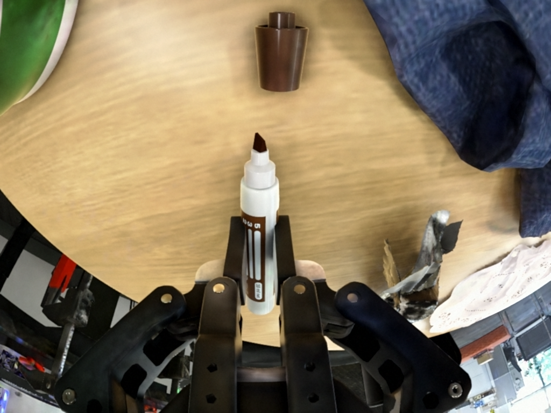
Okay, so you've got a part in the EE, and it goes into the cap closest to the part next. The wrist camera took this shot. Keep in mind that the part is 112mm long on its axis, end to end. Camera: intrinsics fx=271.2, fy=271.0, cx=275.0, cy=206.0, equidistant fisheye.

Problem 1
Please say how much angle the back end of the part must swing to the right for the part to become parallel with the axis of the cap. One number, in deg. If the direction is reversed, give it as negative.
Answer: +1

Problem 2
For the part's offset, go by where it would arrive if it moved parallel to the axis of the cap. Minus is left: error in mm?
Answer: -7 mm

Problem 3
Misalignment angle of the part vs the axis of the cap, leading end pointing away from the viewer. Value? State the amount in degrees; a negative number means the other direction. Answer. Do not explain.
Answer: +6

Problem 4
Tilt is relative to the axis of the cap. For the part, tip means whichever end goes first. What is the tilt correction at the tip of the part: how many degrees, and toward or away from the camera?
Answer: 6° toward the camera

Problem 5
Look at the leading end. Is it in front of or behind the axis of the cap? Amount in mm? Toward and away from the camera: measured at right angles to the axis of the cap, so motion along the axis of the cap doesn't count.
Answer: in front, 9 mm
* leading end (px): (259, 134)
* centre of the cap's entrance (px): (279, 86)
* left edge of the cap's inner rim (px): (260, 85)
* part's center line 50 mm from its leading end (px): (259, 232)
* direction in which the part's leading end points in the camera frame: [0.04, -0.80, -0.60]
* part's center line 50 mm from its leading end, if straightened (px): (260, 225)
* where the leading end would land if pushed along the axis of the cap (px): (259, 93)
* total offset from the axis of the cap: 12 mm
